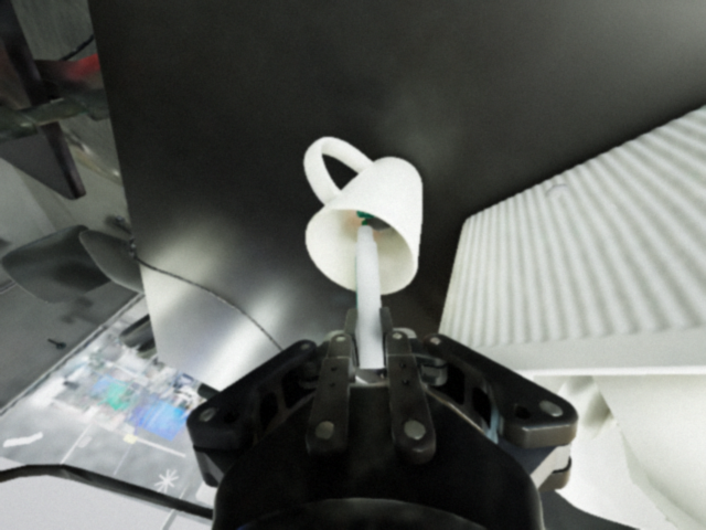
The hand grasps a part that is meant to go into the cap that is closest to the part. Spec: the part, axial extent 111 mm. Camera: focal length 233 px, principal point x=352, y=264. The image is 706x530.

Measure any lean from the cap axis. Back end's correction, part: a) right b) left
b
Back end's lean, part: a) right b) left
a
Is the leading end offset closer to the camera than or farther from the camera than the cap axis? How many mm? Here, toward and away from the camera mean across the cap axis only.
Can't tell exactly from this view: somewhere between 0 mm and 15 mm farther. I'd look again from closer, or from another side.
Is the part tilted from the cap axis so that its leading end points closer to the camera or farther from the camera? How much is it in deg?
Farther, 15°
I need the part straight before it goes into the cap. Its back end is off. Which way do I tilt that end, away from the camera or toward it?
Away from the camera.
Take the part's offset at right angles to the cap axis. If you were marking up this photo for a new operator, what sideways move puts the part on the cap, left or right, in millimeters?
Right, 2 mm
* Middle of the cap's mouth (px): x=366, y=215
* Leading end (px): x=364, y=220
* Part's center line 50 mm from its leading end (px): x=367, y=279
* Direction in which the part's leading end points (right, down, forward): [-0.03, -0.95, 0.31]
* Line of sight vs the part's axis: 62°
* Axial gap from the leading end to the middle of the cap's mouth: 3 mm
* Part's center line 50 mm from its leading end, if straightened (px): x=362, y=281
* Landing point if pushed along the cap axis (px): x=364, y=217
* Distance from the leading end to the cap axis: 5 mm
